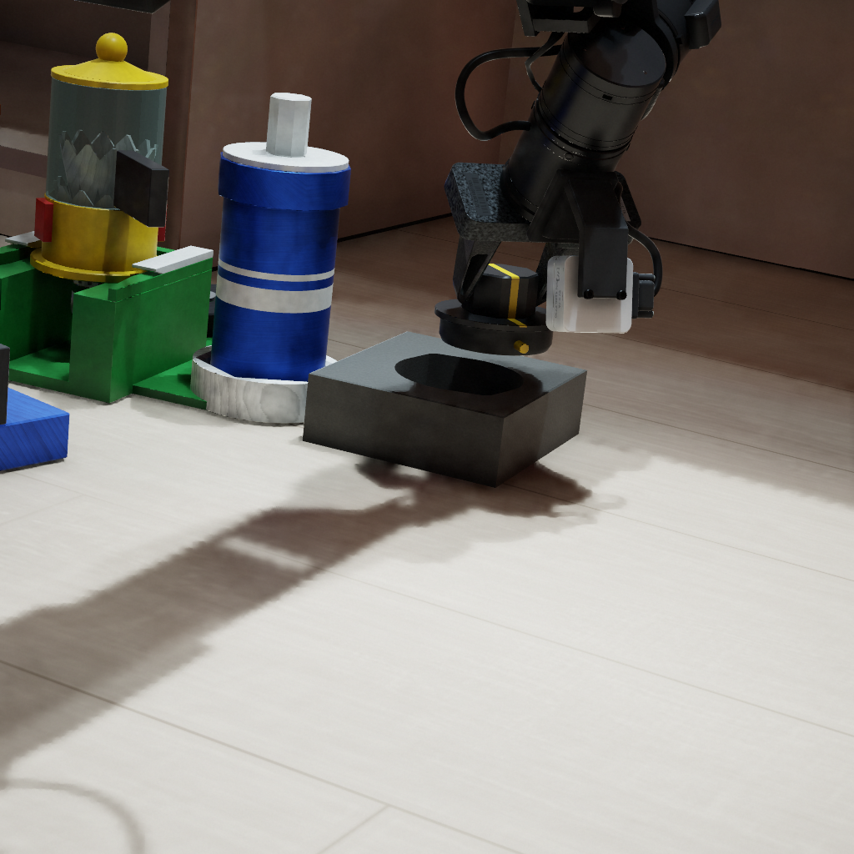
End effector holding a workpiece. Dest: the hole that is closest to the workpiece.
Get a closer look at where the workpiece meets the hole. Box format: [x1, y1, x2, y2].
[320, 140, 700, 520]
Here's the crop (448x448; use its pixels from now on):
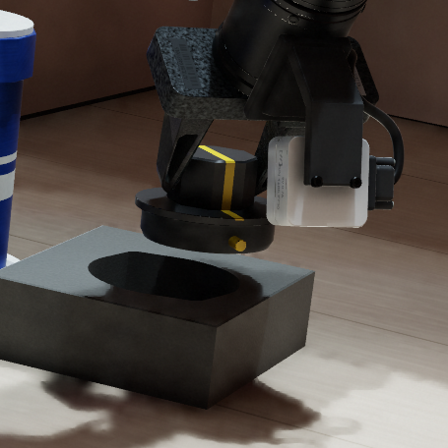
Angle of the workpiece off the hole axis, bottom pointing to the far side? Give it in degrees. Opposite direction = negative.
-2.3
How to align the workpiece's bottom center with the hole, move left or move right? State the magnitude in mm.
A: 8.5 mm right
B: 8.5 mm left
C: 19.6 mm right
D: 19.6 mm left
D
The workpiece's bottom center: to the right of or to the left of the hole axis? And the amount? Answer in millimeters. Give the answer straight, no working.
Right, 19.6 mm
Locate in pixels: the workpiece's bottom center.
(206, 239)
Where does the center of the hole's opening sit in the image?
(164, 275)
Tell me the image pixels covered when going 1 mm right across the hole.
1.9
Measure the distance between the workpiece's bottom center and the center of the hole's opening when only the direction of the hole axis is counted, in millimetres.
21.8 mm
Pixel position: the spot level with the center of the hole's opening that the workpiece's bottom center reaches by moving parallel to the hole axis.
(201, 279)
